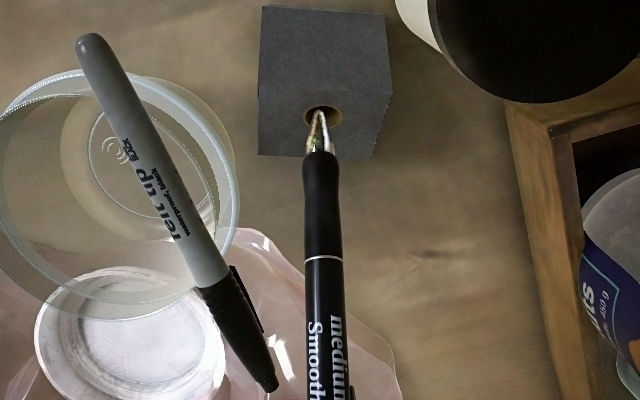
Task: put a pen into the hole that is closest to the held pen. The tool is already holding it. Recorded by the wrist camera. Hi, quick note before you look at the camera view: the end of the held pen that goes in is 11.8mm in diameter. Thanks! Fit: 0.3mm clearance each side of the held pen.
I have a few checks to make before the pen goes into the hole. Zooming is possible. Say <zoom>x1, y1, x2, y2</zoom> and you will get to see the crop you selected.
<zoom>190, 10, 450, 270</zoom>
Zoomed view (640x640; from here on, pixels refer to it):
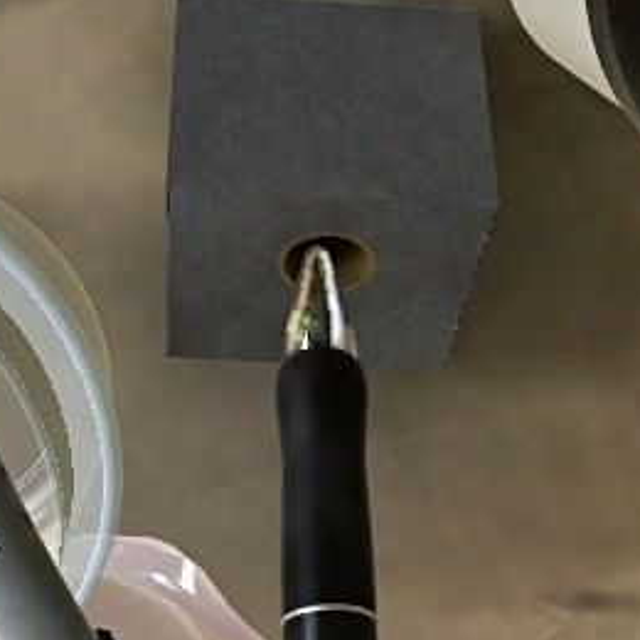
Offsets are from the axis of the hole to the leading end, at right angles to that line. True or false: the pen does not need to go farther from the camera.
False
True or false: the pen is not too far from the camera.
True
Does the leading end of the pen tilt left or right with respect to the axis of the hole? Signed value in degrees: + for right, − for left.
-1
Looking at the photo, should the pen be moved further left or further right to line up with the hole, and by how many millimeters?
Further right, 1.3 mm
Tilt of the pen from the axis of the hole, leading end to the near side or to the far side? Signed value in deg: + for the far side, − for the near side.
-3
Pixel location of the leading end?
x=316, y=251
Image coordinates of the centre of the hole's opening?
x=326, y=264
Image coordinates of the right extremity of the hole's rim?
x=369, y=263
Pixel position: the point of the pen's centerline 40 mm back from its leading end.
x=326, y=525
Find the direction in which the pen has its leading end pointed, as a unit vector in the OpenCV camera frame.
[-0.03, -0.89, 0.45]
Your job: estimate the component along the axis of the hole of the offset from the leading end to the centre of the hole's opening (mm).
8.2 mm
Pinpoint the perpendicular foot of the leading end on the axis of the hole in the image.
x=327, y=309
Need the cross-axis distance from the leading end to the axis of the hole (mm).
12.9 mm
